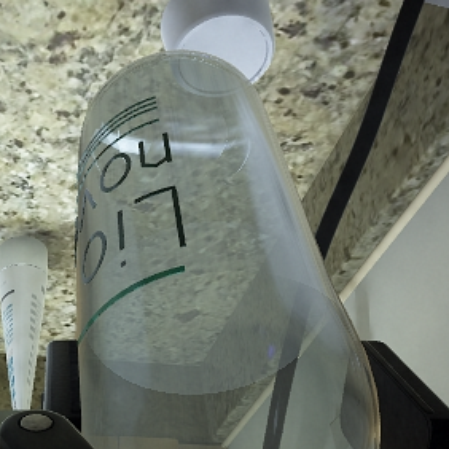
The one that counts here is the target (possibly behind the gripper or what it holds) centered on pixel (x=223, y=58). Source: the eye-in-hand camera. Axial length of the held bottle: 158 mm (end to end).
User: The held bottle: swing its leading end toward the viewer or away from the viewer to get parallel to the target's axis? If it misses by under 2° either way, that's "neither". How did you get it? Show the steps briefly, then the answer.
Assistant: If it were straight, the held bottle would be seen about 43° from end-on
It's seen about 32° from end-on
Its tail end leans 43 - 32 = 11° toward the viewer, so its leading end points away from the viewer
So: toward
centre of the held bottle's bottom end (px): [171, 133]
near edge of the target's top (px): [216, 15]
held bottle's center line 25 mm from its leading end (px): [179, 179]
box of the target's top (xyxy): [172, 14, 274, 98]
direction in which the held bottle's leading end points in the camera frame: [0.01, -0.69, 0.72]
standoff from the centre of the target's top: 31.5 mm
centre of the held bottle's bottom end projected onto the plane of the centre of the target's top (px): [161, 66]
